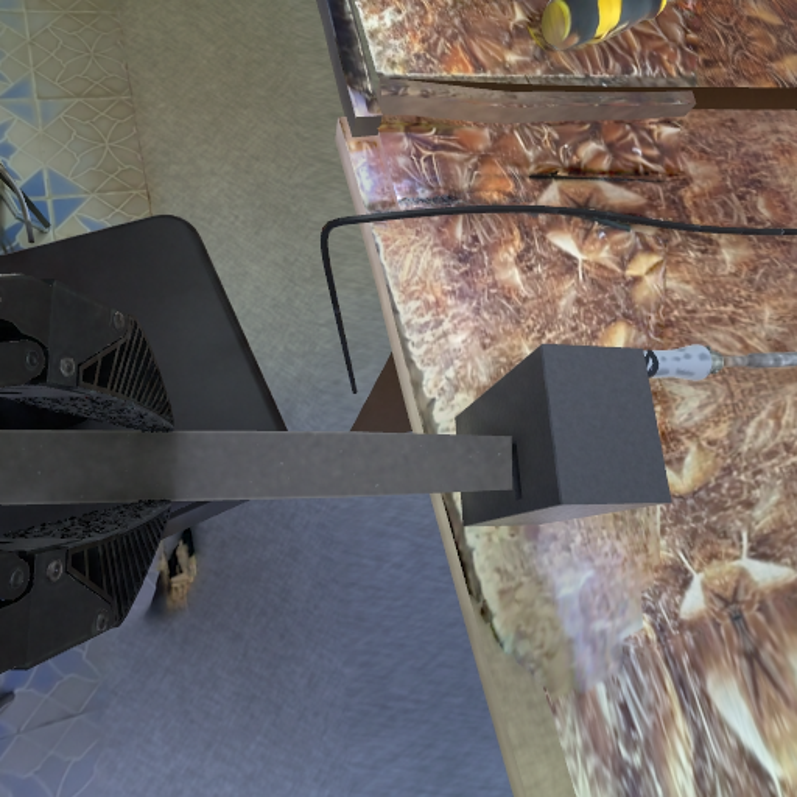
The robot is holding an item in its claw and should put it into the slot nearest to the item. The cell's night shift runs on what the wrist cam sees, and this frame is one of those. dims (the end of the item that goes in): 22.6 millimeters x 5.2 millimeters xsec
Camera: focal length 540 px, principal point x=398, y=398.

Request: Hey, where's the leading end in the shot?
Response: x=509, y=462
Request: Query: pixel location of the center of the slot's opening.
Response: x=515, y=470
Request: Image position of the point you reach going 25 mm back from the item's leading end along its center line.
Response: x=451, y=463
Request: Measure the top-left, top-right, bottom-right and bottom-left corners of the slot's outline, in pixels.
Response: x=509, y=443, x=516, y=440, x=522, y=498, x=515, y=500
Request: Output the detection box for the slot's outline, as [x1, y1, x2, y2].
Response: [509, 440, 522, 500]
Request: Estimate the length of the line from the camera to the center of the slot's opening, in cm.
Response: 23.0 cm
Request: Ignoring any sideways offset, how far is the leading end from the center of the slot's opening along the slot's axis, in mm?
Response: 3 mm
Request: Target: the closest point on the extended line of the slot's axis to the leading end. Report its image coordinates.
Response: x=509, y=470
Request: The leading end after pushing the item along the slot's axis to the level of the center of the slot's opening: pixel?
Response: x=516, y=462
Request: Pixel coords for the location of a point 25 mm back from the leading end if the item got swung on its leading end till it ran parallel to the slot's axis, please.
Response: x=451, y=462
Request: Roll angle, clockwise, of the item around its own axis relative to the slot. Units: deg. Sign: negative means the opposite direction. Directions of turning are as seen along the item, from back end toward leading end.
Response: 12
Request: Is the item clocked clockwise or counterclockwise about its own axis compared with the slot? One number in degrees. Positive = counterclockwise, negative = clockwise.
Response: -12
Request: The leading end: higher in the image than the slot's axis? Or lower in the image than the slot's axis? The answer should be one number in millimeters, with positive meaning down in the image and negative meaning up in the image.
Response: -3
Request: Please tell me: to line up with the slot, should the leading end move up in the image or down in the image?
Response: Down
